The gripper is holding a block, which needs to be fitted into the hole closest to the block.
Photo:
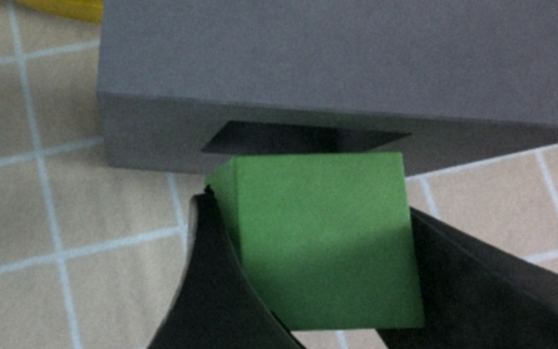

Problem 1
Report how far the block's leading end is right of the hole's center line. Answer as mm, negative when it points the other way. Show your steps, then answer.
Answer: Leading end at (289, 166), hole at (289, 144)
Gap along the axis ≈ 6.7 mm
Pushed straight in, it lands at (289, 138)
Its miss has a component of 0.6 px left
Scale that way ≈ 4.34 px/mm
Offset = 0.6 / 4.34 = 0.1 mm
So: -0.1

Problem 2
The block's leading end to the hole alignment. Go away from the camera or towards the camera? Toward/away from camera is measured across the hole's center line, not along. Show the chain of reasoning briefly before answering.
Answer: Leading end at (289, 166), hole at (289, 144)
Gap along the axis ≈ 6.7 mm
Pushed straight in, it lands at (289, 138)
Its miss has a component of 6.2 px towards the camera
Scale that way ≈ 0.87 px/mm
Offset = 6.2 / 0.87 = 7.1 mm
So: away

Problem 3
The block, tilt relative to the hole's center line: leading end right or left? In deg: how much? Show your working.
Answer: Leading end at (289, 166)
30 mm back along its center line: (301, 298)
If it were straight, that would be at (287, 297)
The difference has a component of 14.4 px right
At about 4.77 px/mm, that's 14.4 / 4.77 = 3.0 mm
Its back end leans asin(3.0 / 30) = 6° that way, so its leading end points left
So: left, 6°

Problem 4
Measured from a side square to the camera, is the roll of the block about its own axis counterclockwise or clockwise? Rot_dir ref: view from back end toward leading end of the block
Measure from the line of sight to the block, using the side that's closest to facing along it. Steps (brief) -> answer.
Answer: Across its leading end, its midline runs from (215, 168) to (362, 164)
Square to the camera, that would run from (215, 171) to (370, 159)
So it's rolled about 19° clockwise
So: clockwise

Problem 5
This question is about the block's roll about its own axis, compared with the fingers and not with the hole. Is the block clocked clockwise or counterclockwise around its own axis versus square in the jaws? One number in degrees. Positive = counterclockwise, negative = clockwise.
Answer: 1
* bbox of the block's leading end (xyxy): [203, 150, 402, 177]
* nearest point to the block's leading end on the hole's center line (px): (289, 170)
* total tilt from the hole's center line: 6°
